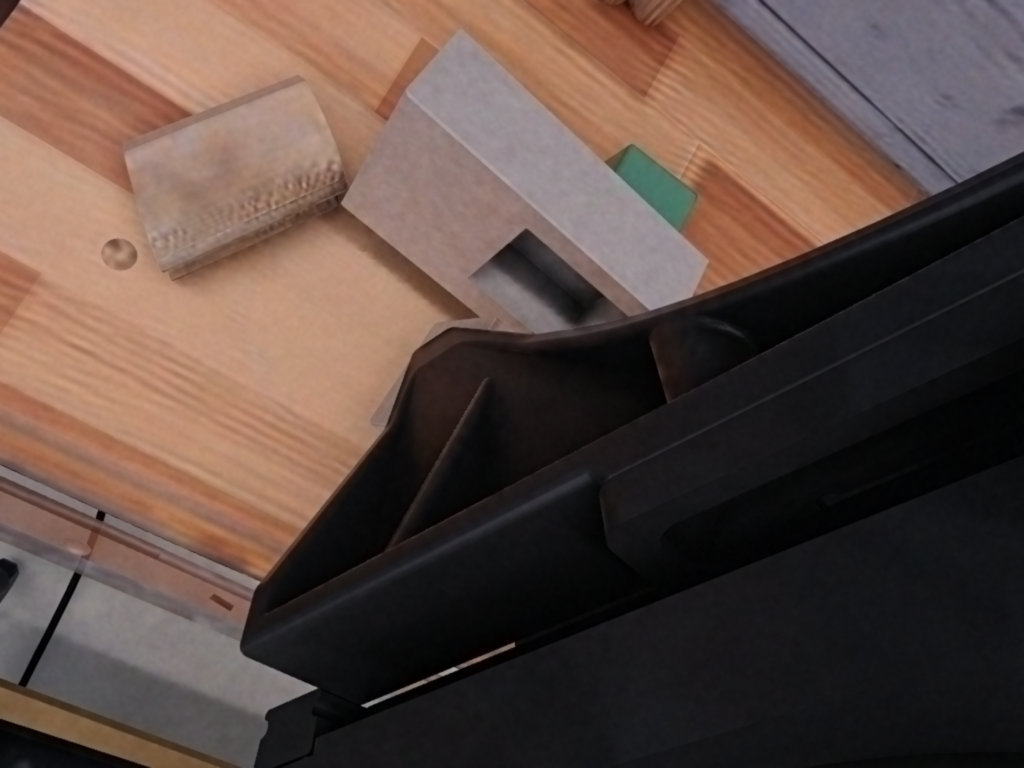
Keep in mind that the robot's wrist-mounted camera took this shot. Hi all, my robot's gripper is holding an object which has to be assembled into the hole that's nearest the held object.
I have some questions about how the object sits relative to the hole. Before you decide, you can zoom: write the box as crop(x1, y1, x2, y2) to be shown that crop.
crop(390, 140, 690, 440)
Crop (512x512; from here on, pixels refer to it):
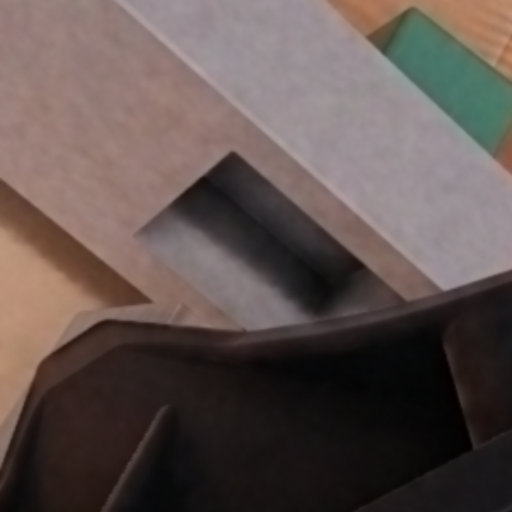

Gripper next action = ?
Tilt the object's rear end 9° closer to the camera, pivoting on its leading end. Roll it 12° counterclockwise, as seen from its rear end. Shift the object 2.0 mm farther from the camera. Then push it straight in.

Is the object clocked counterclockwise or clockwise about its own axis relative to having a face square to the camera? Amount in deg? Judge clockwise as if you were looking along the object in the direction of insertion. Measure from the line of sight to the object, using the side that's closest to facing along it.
clockwise, 27°

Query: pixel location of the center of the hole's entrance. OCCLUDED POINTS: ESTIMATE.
(263, 268)

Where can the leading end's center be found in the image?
(203, 371)

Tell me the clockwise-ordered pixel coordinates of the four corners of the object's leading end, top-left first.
(77, 310), (185, 297), (340, 437), (218, 429)

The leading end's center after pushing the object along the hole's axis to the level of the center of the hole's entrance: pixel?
(269, 263)
